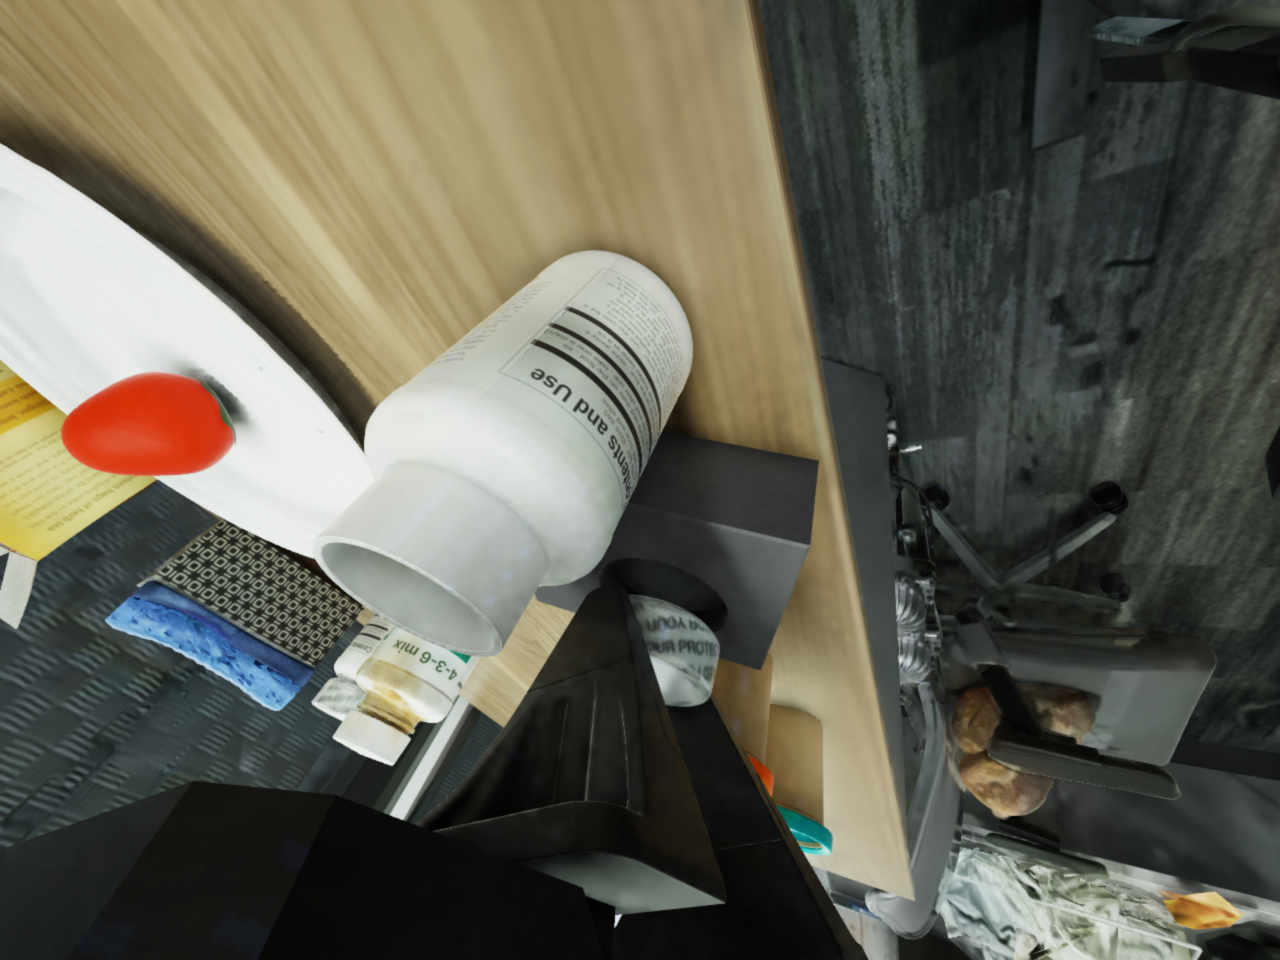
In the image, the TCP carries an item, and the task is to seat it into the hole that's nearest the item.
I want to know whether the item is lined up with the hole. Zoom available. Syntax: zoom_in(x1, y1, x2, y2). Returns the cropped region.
zoom_in(540, 440, 830, 730)
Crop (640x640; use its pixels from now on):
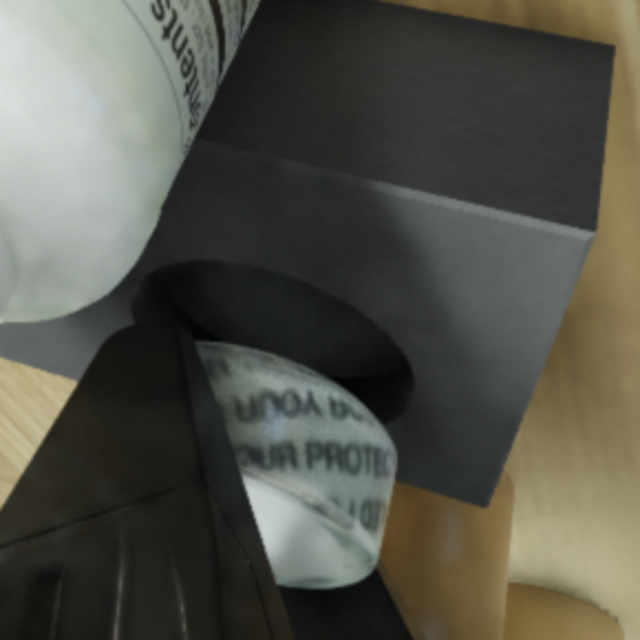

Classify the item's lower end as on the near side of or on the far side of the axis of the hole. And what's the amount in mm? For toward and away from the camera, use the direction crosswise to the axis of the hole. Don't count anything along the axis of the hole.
2.5 mm to the near side

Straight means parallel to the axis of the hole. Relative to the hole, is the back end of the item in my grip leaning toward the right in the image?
Yes

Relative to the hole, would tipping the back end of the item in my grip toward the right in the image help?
No

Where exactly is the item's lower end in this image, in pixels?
(257, 411)

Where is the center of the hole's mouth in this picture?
(267, 352)

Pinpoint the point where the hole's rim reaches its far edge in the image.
(247, 412)

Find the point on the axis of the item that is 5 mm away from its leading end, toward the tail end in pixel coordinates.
(247, 445)

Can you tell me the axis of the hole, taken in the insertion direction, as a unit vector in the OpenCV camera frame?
[0.33, -0.69, 0.65]

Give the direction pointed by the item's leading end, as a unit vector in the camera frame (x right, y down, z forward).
[0.29, -0.70, 0.65]

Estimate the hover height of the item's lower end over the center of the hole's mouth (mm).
10.3

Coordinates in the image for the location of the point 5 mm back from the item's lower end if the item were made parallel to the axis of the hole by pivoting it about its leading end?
(245, 444)

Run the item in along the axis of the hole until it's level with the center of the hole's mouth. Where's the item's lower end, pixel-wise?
(278, 347)

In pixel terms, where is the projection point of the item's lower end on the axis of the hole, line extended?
(246, 415)
